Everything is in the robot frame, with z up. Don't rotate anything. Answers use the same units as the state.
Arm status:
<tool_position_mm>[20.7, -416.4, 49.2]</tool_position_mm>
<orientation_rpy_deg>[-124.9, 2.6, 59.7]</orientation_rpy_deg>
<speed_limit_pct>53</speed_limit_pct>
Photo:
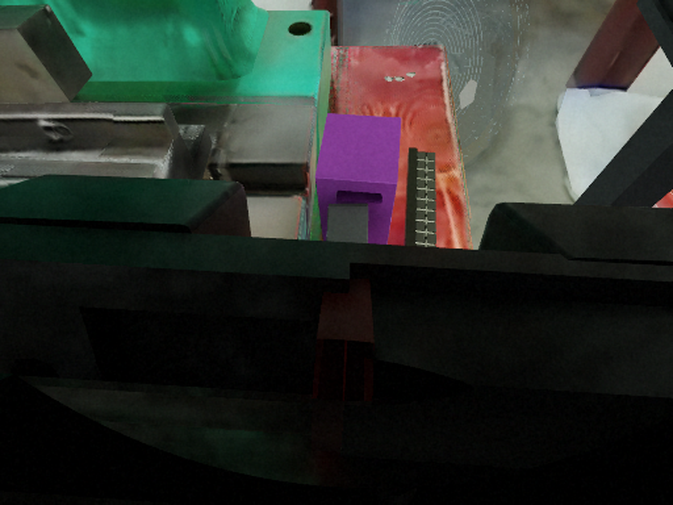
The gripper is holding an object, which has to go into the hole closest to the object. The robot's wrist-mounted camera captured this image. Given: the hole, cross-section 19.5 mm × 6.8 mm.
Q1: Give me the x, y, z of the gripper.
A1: [20.7, -416.4, 49.2]
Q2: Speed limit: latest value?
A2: 53%
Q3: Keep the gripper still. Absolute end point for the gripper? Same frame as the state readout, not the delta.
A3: [20.7, -416.4, 49.2]
